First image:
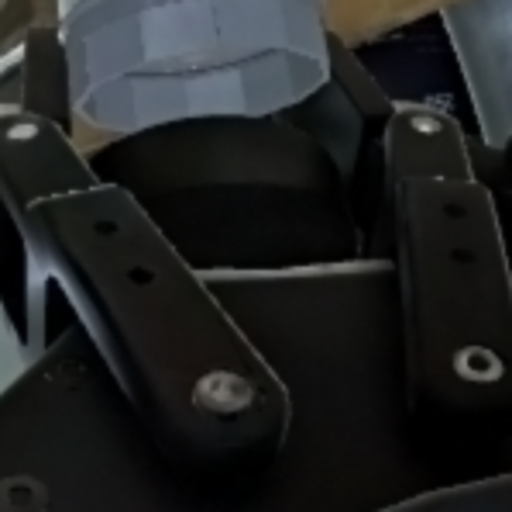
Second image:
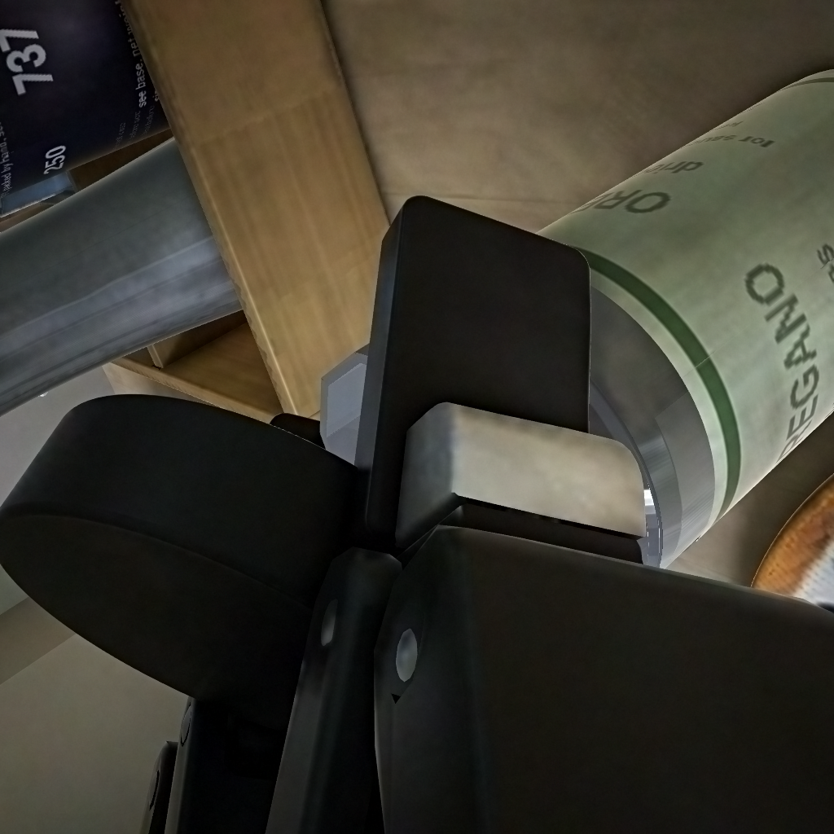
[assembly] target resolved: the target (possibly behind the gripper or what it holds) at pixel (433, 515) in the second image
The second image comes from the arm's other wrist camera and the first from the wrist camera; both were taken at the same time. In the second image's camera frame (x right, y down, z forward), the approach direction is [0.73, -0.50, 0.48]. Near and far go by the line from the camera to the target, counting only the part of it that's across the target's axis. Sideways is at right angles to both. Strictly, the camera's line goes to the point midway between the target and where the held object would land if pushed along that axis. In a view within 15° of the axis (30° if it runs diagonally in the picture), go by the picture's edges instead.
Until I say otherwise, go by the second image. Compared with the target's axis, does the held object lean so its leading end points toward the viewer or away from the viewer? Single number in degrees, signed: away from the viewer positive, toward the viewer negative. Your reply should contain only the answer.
6

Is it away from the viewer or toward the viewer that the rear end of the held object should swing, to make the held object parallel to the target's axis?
away

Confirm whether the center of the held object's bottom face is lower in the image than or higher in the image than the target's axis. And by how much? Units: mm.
9.4 mm higher

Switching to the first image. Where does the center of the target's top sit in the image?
[204, 94]

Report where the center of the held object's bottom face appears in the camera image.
[200, 216]

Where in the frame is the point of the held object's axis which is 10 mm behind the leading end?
[207, 264]

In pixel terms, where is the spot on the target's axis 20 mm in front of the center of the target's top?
[221, 211]

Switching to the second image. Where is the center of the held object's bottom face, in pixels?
[266, 537]

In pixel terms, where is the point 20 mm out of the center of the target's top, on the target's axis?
[305, 613]

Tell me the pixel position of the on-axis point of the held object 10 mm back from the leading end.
[225, 616]

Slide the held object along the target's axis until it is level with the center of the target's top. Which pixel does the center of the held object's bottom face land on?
[391, 450]

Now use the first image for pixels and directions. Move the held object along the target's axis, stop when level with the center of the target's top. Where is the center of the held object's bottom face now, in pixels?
[185, 112]

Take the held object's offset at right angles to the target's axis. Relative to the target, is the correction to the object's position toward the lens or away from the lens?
Toward the lens
